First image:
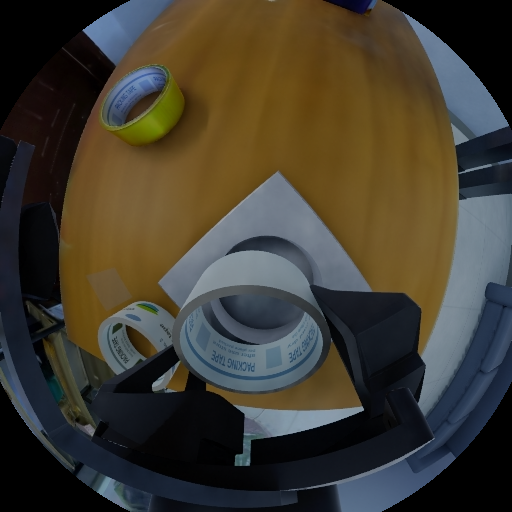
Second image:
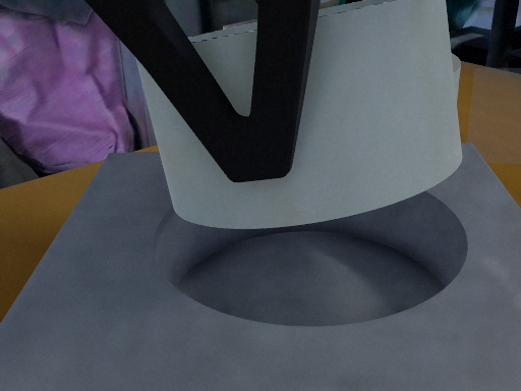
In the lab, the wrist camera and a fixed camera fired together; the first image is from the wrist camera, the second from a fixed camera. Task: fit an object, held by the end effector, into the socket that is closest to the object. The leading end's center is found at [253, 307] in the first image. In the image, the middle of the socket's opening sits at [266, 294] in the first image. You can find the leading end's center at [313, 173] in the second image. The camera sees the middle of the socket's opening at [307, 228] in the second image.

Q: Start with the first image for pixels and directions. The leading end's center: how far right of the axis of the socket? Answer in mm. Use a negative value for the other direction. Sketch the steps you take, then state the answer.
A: Leading end at [253, 307], socket at [266, 294]
Gap along the axis ≈ 12.1 mm
Pushed straight in, it lands at [253, 302]
Its miss has a component of 13.8 px left
Scale that way ≈ 1.31 px/mm
Offset = 13.8 / 1.31 = 10.5 mm
So: -10.5

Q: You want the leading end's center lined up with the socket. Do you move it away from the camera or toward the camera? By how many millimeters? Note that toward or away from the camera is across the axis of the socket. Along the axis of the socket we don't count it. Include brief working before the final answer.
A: The first image: leading end at [253, 307], socket at [266, 294]
The second image: leading end at [313, 173], socket at [307, 228]
Let g be the gap along the axis, d the offset away from the first image's camera, and s the offset to the right in the first image
s ≈ -10.5 mm
In the first image it looks 7.8 mm out along the axis: 0.31 g + 0.95 d + 0.11 s = 7.8
In the second image it looks 16.4 mm out along the axis: 0.87 g + 0.3 d - 0.4 s = 16.4
Solving: g = 12.1 mm, d = 5.5 mm
So: toward, 5.5 mm

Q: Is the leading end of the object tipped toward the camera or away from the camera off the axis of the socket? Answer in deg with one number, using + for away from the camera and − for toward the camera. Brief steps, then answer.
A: Leading end at [253, 307]
30 mm back along its center line: [251, 336]
If it were straight, that would be at [252, 326]
The difference has a component of 10.2 px away from the camera
At about 1.5 px/mm, that's 10.2 / 1.5 = 6.8 mm
Its rear end leans asin(6.8 / 30) = 13° that way, so its leading end points toward the camera
So: -13

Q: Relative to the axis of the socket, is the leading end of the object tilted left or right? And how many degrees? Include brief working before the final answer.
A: Leading end at [253, 307]
30 mm back along its center line: [251, 336]
If it were straight, that would be at [252, 326]
The difference has a component of 1.3 px left
At about 1.74 px/mm, that's 1.3 / 1.74 = 0.7 mm
Its rear end leans asin(0.7 / 30) = 1° that way, so its leading end points right
So: right, 1°
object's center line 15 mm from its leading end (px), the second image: [304, 124]
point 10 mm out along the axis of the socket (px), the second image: [307, 197]
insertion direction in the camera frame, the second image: [0.04, 0.89, 0.45]
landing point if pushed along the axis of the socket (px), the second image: [313, 209]

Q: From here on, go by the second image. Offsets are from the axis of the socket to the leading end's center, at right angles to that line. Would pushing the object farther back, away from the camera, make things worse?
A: Yes
